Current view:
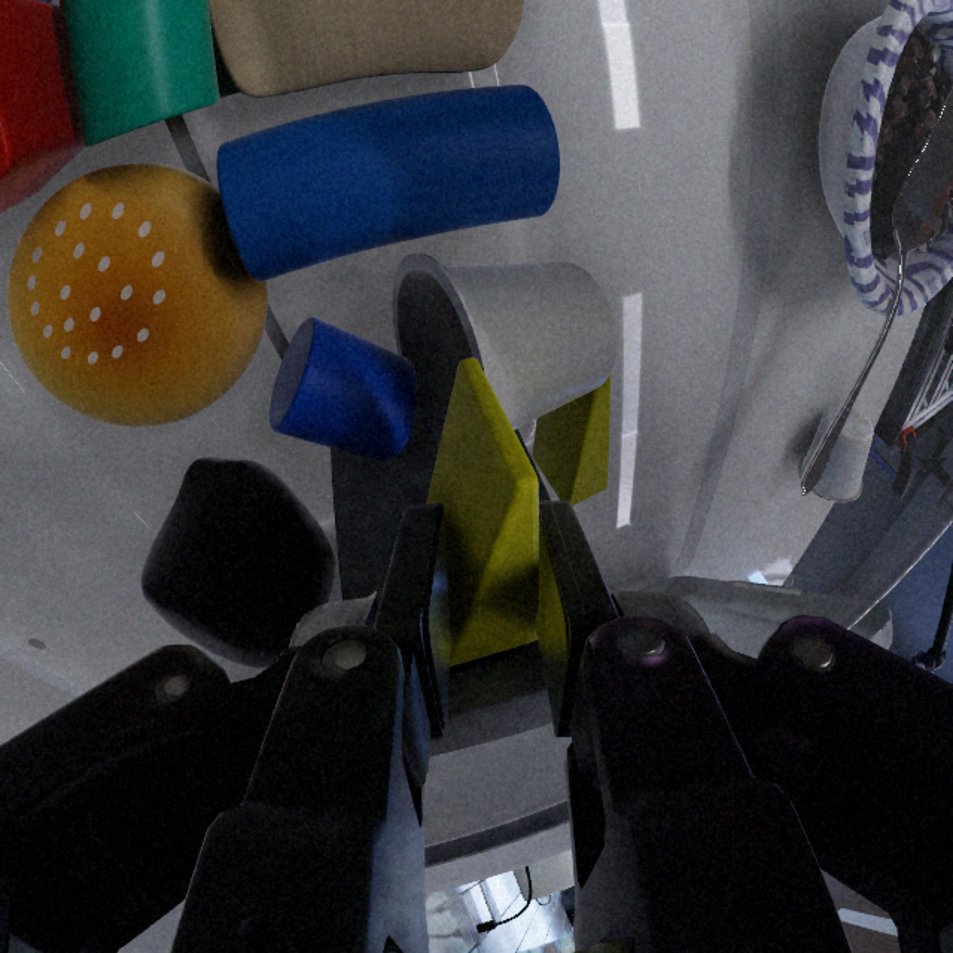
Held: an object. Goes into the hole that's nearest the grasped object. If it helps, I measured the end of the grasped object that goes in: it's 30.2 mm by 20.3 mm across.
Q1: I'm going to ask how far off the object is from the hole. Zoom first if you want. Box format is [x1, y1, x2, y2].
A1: [250, 390, 610, 750]
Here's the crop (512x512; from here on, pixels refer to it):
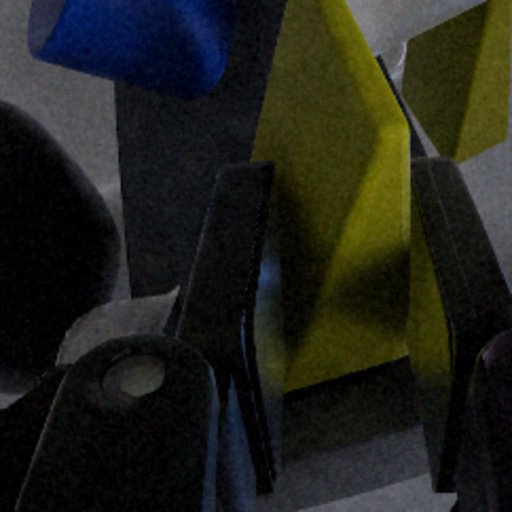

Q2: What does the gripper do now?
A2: Move the object 2.5 mm left. Then push it straight in.

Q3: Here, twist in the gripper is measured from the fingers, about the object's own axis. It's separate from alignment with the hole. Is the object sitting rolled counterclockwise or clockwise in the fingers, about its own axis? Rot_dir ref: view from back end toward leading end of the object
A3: Counterclockwise

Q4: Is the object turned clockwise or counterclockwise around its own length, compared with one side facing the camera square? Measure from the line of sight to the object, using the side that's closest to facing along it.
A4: Counterclockwise
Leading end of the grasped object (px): (316, 289)
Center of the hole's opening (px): (301, 298)
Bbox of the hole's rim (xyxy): [216, 199, 401, 411]
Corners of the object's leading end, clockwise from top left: (234, 228), (350, 195), (412, 356), (276, 397)
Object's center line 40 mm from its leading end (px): (266, 101)
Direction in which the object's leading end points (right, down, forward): [0.13, 0.68, 0.73]
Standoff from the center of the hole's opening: 1.5 mm
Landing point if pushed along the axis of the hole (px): (317, 293)
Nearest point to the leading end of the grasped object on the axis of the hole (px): (300, 294)
